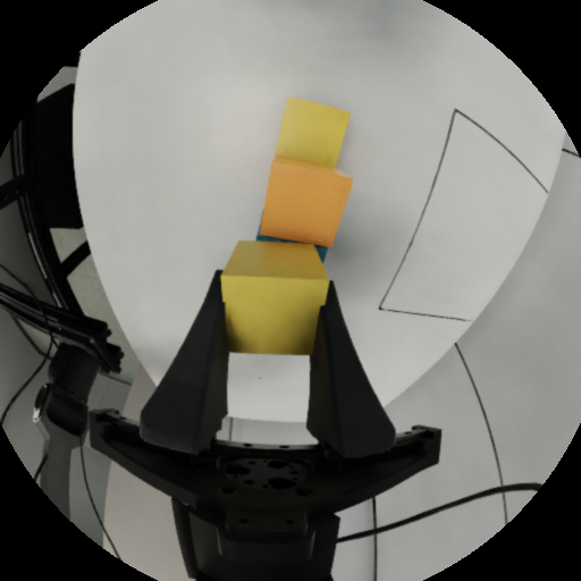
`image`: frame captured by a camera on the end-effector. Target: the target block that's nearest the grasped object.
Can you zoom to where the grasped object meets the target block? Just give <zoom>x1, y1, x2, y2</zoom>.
<zoom>190, 190, 360, 360</zoom>
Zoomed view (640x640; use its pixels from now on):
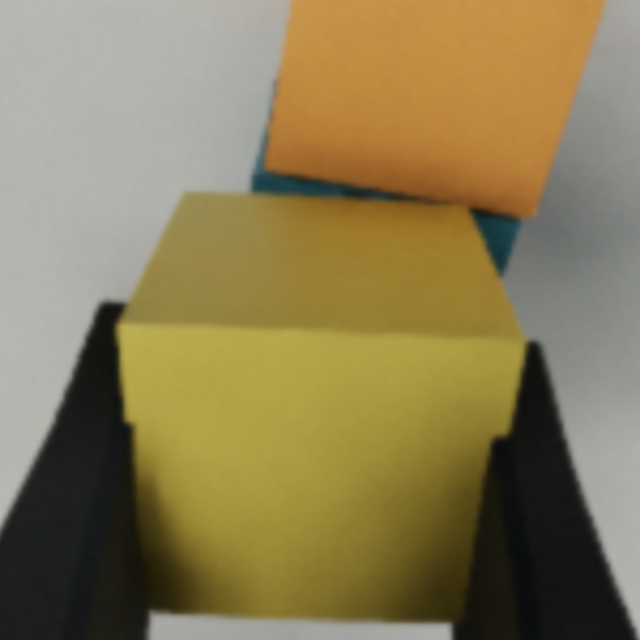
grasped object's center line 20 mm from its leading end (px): [316, 397]
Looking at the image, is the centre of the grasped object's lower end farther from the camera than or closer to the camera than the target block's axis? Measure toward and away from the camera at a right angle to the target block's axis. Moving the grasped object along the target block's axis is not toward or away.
closer
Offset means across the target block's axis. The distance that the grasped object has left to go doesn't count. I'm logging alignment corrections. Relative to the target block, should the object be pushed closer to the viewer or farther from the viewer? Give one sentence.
It should be pushed farther from the viewer.
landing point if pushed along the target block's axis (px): [321, 296]
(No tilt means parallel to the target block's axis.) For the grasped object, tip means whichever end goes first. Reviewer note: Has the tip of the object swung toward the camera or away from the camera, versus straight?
The tip has swung 9° away from the camera.
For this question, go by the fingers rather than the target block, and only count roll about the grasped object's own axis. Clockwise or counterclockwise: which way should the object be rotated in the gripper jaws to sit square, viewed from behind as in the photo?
Clockwise
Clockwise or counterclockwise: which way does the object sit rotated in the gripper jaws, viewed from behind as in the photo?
Counterclockwise
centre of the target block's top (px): [362, 309]
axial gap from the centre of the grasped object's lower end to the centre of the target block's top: 8 mm
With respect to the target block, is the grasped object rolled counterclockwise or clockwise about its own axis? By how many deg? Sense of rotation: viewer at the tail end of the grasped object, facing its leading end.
7° counterclockwise
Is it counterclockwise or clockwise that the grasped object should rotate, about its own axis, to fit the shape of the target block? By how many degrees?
7° clockwise
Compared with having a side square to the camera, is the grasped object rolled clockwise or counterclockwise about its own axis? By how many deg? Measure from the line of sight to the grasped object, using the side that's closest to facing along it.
1° clockwise
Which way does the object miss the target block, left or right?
left
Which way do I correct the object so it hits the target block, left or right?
right
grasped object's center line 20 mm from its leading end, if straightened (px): [311, 415]
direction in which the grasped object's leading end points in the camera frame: [-0.05, -0.52, 0.85]
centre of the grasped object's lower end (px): [318, 324]
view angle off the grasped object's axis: 27°
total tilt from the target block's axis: 9°
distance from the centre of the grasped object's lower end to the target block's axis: 7 mm
